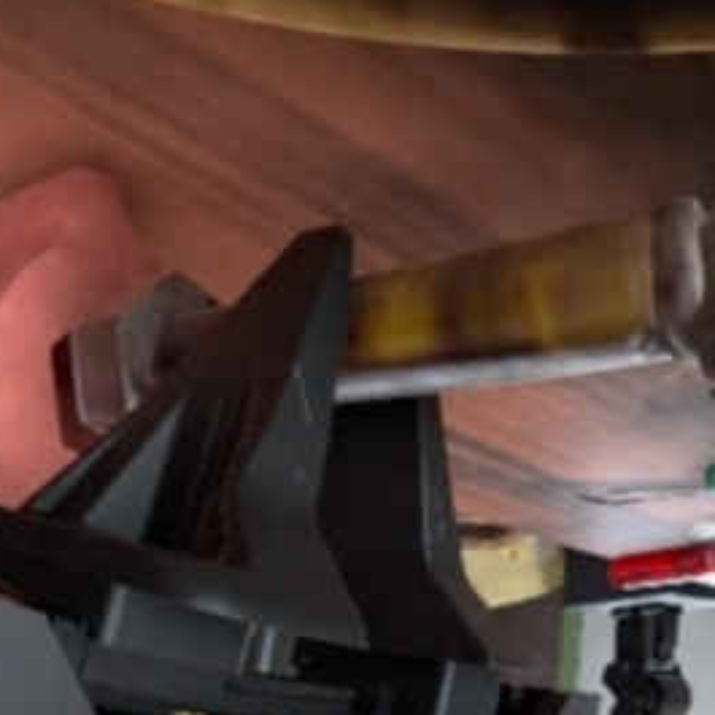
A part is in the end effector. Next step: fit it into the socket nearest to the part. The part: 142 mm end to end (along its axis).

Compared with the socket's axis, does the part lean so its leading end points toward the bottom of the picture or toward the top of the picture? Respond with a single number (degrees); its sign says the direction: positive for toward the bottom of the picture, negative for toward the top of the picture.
-1
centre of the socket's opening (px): (118, 389)
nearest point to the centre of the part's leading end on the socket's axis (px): (129, 388)
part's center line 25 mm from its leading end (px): (206, 361)
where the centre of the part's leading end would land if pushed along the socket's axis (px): (124, 372)

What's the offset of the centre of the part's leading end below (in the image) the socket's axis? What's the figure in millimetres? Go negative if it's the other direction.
-4.1

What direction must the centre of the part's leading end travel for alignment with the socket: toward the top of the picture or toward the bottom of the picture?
down
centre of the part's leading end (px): (135, 370)

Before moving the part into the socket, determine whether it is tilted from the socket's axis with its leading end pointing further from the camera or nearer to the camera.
further
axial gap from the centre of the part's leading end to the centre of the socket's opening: 4.0 mm
